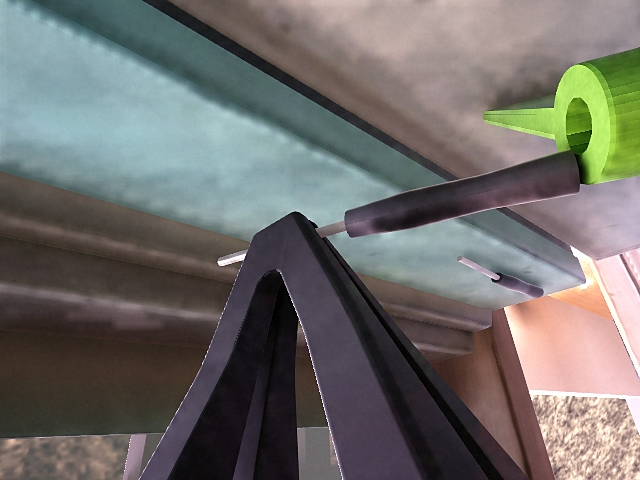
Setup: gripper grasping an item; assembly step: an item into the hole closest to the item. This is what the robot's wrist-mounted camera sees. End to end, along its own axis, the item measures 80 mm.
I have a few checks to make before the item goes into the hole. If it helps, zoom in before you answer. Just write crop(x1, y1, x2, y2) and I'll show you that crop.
crop(380, 40, 630, 290)
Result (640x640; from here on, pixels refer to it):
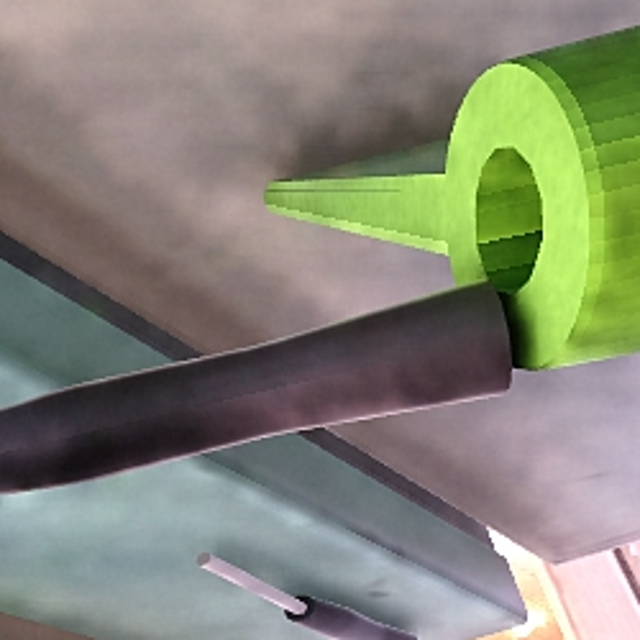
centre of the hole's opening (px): (506, 222)
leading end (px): (494, 336)
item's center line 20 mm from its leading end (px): (165, 403)
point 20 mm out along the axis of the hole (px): (161, 299)
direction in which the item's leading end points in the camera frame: [0.89, -0.16, -0.43]
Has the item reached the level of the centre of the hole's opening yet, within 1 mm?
yes
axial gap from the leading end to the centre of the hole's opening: 0.7 mm
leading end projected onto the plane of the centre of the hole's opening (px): (507, 333)
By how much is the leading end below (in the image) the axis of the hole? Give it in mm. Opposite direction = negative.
6.7
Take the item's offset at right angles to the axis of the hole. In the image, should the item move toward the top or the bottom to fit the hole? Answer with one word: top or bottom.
top
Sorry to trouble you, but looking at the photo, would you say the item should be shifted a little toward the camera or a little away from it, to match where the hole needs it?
toward
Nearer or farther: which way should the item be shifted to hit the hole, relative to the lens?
Nearer
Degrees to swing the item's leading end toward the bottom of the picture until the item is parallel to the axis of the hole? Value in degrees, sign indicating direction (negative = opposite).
1
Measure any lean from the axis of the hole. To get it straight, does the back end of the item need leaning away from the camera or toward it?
Toward the camera
